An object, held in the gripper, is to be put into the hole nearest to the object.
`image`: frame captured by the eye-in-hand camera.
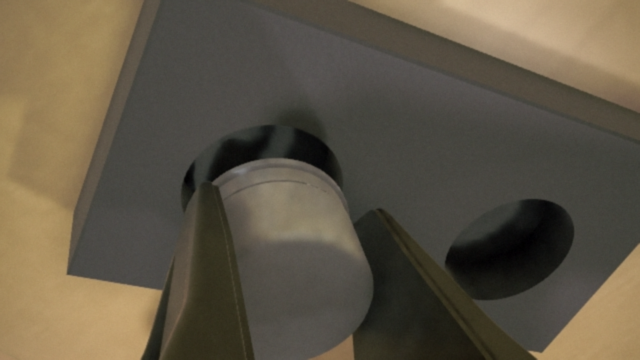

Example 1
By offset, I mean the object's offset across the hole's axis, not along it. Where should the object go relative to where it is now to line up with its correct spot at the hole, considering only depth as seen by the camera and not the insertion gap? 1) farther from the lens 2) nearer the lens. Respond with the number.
2
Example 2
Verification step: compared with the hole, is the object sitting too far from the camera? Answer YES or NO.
YES
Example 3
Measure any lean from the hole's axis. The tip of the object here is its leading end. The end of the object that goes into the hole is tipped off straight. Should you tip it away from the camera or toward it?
toward
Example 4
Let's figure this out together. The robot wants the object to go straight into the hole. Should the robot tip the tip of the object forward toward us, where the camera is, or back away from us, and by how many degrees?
Forward toward us, 4 degrees.
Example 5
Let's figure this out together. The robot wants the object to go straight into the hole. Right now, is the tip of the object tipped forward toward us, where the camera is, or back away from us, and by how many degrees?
Back away from us, 4 degrees.
